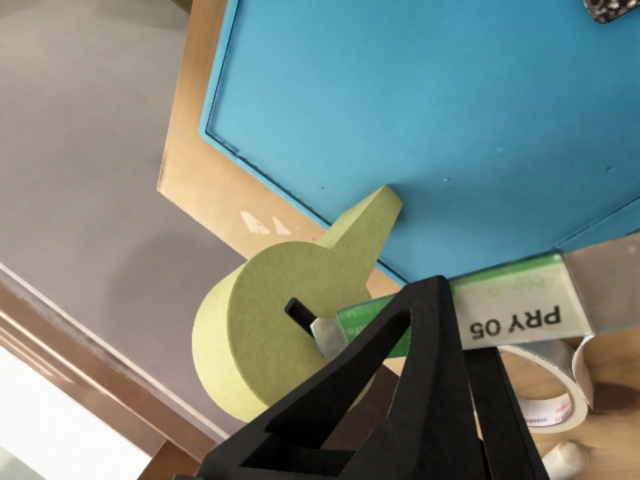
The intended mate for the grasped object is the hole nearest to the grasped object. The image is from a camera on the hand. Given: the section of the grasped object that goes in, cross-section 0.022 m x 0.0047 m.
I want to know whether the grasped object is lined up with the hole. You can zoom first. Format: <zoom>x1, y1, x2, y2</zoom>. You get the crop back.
<zoom>230, 260, 390, 420</zoom>
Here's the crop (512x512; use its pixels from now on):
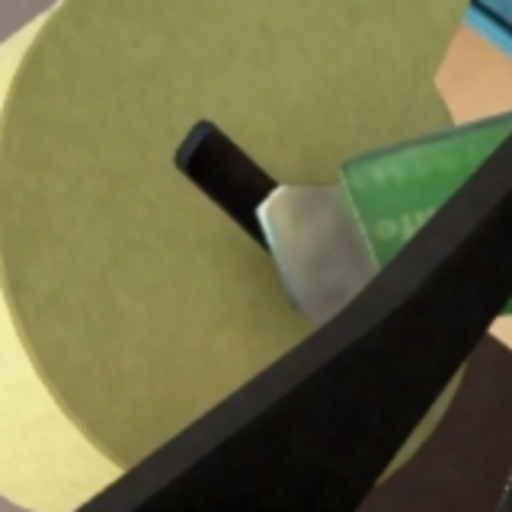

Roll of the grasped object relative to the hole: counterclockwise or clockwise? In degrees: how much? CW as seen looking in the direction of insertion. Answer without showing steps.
21.8° clockwise

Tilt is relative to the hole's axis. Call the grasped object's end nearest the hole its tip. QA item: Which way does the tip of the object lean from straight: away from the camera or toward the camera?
The tip leans 7.4° toward the camera.

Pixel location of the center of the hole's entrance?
(263, 208)

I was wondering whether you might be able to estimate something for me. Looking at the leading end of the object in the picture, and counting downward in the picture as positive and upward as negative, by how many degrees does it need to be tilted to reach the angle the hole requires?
+4.8°

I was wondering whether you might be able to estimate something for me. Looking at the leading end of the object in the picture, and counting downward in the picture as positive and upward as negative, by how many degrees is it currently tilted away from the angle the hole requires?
-4.8°

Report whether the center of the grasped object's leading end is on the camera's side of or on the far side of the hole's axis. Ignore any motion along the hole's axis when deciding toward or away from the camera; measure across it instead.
camera's side

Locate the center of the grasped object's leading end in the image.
(274, 264)

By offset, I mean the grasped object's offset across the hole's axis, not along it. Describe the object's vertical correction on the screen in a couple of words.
Move it up

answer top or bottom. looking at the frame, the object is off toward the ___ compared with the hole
bottom

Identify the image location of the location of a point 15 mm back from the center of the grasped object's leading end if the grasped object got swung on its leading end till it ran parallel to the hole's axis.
(341, 243)

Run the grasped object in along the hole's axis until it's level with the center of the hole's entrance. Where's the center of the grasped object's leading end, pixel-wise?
(251, 271)

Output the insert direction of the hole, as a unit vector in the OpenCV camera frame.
[-0.54, 0.34, 0.77]

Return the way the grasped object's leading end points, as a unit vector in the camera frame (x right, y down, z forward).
[-0.66, 0.28, 0.70]
